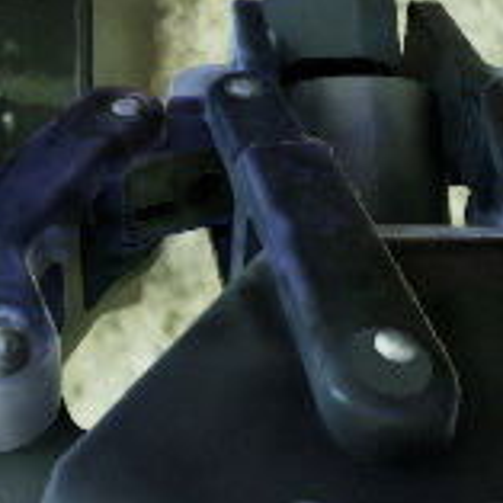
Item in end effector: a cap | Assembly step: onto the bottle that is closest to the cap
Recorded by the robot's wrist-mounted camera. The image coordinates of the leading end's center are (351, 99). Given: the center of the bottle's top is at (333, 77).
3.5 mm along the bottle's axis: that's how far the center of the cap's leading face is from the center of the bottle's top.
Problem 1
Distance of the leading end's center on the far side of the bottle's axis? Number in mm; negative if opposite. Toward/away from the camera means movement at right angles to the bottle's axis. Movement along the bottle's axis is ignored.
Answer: 3.4

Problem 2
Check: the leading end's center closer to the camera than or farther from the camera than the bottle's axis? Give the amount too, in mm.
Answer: 3.4 mm farther
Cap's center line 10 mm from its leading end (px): (354, 152)
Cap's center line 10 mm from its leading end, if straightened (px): (355, 152)
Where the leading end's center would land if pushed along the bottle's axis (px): (350, 82)
